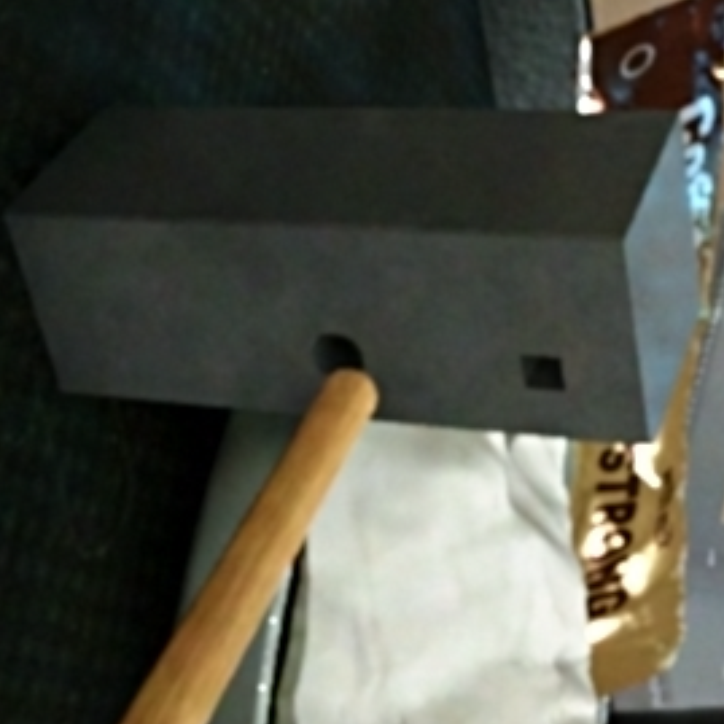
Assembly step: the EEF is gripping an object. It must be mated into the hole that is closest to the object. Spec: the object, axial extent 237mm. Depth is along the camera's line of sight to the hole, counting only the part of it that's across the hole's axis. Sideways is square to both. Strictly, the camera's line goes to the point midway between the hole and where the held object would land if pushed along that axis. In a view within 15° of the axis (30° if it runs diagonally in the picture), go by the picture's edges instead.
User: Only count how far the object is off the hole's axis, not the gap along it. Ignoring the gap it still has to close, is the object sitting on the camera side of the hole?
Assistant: Yes

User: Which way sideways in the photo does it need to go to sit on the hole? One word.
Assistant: left

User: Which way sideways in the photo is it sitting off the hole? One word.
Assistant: right
